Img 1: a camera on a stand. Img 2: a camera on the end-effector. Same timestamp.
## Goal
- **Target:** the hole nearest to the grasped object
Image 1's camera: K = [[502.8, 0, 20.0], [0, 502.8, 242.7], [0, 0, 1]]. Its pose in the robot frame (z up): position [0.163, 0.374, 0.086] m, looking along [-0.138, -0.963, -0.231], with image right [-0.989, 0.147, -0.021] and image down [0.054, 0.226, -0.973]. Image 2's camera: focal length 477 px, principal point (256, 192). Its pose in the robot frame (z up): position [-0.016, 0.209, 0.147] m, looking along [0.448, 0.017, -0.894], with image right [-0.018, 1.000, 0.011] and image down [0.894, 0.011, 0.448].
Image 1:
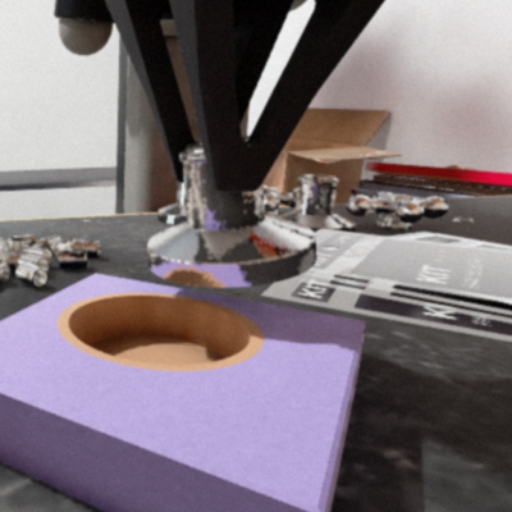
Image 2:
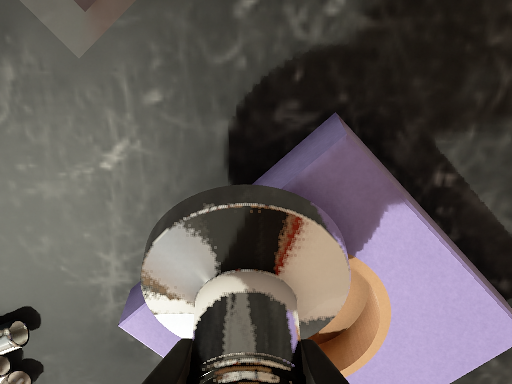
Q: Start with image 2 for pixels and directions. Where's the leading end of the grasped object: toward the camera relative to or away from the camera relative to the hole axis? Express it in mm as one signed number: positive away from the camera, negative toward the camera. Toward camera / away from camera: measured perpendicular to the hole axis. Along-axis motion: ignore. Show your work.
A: Image 2: leading end at (246, 267), hole at (296, 323)
Image 1: leading end at (227, 258), hole at (155, 324)
Let g be the gap along the axis, d the offset away from image 2's camera, and s the offset to the right in image 2
s ≈ -14.4 mm
In image 2 it looks -16.6 mm out along the axis: 0.67 g + 0.74 d + 0.05 s = -16.6
In image 1 it looks 26.0 mm out along the axis: 0.93 g - 0.18 d - 0.33 s = 26.0
Solving: g = 15.9 mm, d = -35.9 mm
Answer: -35.9
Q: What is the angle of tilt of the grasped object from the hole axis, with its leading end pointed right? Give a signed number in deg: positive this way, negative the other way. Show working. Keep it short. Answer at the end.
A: Leading end at (246, 267)
30 mm back along its center line: (245, 359)
If it were straight, that would be at (244, 345)
The difference has a component of 0.7 px left
At about 4.39 px/mm, that's 0.7 / 4.39 = 0.2 mm
Its rear end leans asin(0.2 / 30) = 0° that way
Answer: 0
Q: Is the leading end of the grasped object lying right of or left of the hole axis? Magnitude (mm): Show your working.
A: Leading end at (246, 267), hole at (296, 323)
Gap along the axis ≈ 15.9 mm
Pushed straight in, it lands at (246, 236)
Its miss has a component of 43.9 px left
Scale that way ≈ 3.06 px/mm
Offset = 43.9 / 3.06 = 14.3 mm
Answer: left, 14.3 mm
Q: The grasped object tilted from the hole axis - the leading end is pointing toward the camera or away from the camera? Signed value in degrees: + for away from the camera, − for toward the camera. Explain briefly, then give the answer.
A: If it were straight, the grasped object would be seen about 36° from end-on
It's seen about 44° from end-on
Its rear end leans 44 - 36 = 8° away from the camera, so its leading end points toward the camera
Answer: -8
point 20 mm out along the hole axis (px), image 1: (157, 266)
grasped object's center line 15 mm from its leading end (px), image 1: (224, 219)
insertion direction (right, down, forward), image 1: [0.02, 0.97, 0.23]
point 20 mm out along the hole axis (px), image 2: (302, 368)
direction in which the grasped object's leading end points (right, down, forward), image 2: [-0.02, -0.58, 0.82]
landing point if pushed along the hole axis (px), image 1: (224, 299)
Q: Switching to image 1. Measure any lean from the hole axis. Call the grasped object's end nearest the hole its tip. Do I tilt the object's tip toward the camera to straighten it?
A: Yes.
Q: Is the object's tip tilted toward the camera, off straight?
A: No.
